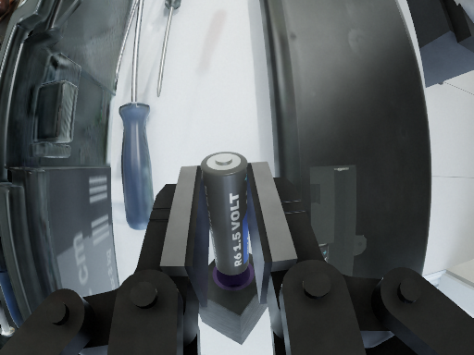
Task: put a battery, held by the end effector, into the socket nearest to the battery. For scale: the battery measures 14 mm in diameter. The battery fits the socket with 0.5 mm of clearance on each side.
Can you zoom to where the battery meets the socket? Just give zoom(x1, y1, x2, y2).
zoom(180, 150, 350, 320)
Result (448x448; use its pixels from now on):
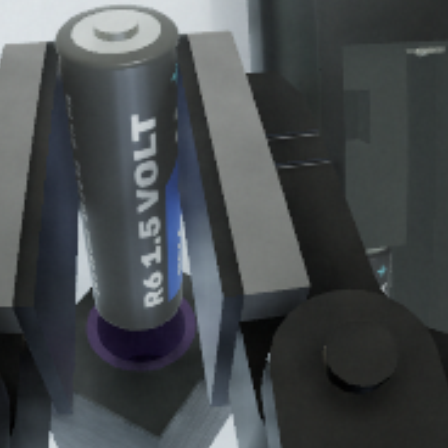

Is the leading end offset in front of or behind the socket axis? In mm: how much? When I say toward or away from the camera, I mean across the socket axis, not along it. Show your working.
Leading end at (138, 297), socket at (141, 324)
Gap along the axis ≈ 7.2 mm
Pushed straight in, it lands at (140, 322)
Its miss has a component of 2.8 px away from the viewer
Scale that way ≈ 4.78 px/mm
Offset = 2.8 / 4.78 = 0.6 mm
=> behind, 0.6 mm
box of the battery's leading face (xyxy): [94, 264, 181, 332]
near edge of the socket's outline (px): (144, 362)
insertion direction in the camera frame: [0.03, 0.84, 0.54]
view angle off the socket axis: 34°
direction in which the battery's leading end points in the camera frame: [0.04, 0.84, 0.54]
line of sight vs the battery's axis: 37°
